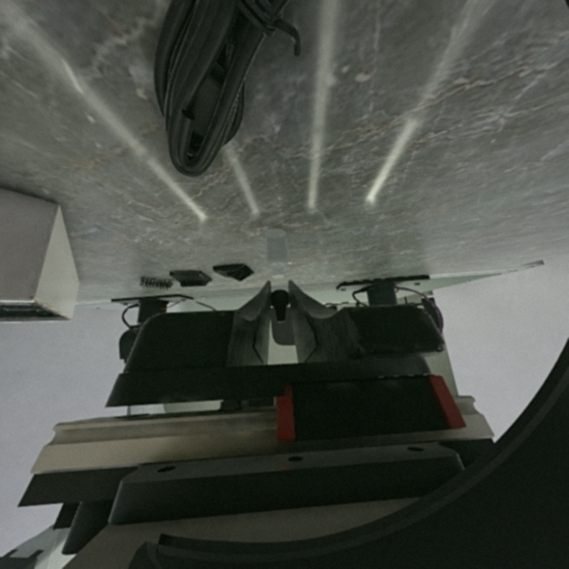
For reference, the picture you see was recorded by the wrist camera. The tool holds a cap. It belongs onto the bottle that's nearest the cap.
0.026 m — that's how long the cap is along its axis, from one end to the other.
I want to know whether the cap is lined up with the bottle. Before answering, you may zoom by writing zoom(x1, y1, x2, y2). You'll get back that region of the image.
zoom(240, 250, 340, 350)
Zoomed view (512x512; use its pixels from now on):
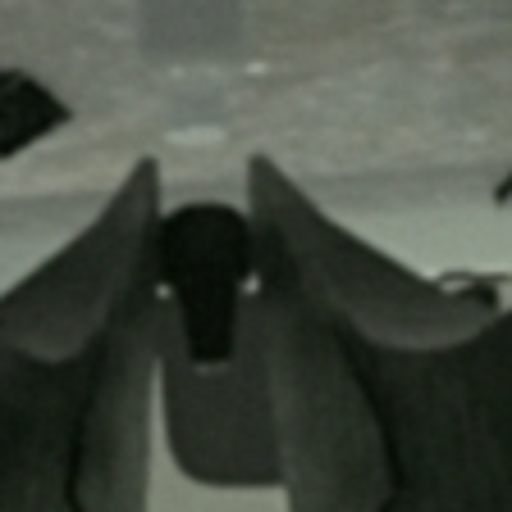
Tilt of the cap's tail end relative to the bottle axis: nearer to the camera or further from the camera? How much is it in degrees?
Nearer, 19.9 degrees
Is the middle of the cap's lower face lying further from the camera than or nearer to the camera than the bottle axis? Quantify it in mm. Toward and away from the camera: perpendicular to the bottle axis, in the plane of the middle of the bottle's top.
Hard to tell from this view: somewhere between 9.0 mm nearer and 5.0 mm further. I'd look again from closer, or from another side.
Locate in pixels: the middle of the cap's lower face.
(203, 223)
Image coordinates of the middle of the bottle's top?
(197, 137)
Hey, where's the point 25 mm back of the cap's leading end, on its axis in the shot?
(211, 364)
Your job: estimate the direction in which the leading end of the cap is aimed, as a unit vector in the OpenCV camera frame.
[-0.07, -0.84, 0.54]
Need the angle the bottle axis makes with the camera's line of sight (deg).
74.8 degrees
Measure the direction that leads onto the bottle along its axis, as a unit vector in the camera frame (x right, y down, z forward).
[-0.06, -0.97, 0.22]
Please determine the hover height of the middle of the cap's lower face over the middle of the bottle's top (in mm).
16.4 mm
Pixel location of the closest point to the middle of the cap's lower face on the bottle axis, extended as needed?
(202, 227)
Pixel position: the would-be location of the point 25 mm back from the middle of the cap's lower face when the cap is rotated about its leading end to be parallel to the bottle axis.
(211, 373)
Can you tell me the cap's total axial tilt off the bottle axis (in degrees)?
19.9 degrees
